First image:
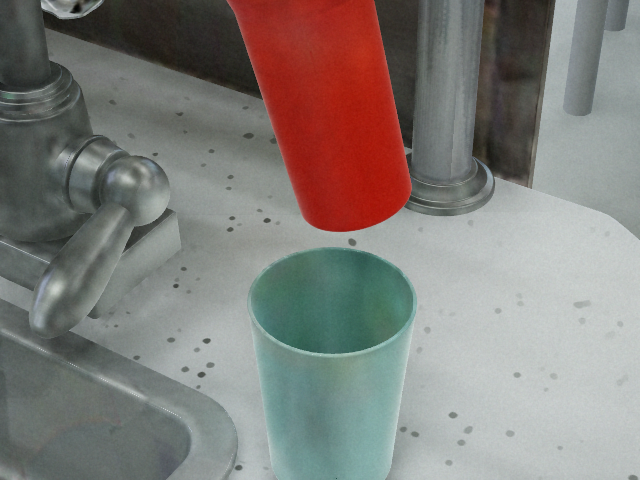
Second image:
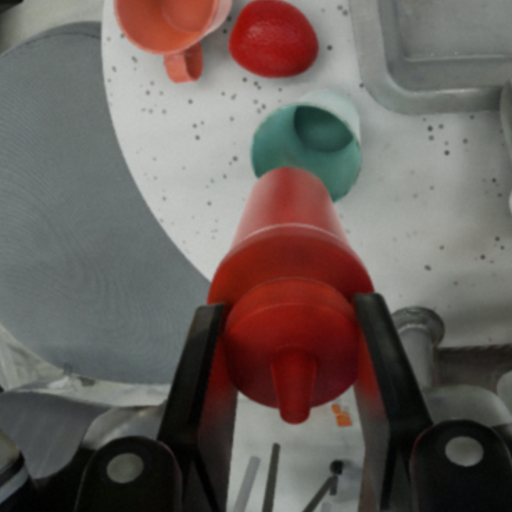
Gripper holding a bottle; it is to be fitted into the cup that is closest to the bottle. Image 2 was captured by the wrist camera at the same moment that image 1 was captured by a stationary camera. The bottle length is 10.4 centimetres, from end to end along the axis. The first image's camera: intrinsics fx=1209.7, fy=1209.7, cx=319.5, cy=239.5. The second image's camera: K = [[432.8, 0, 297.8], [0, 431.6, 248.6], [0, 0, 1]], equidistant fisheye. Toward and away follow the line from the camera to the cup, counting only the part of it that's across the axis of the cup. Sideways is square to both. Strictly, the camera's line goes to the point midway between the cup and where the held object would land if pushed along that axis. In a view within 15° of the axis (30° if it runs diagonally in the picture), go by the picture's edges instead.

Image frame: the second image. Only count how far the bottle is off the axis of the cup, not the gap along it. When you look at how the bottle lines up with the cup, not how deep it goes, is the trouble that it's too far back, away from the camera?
Yes

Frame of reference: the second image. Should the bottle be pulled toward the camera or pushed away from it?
pulled

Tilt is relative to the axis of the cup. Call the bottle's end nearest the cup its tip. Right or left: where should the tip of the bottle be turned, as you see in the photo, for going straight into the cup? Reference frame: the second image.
right

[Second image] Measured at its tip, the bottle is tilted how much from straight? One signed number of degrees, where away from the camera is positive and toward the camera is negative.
+11.3°

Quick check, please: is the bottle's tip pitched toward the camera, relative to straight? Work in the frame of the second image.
No

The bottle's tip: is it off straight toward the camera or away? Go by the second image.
Away, by 11.3°.
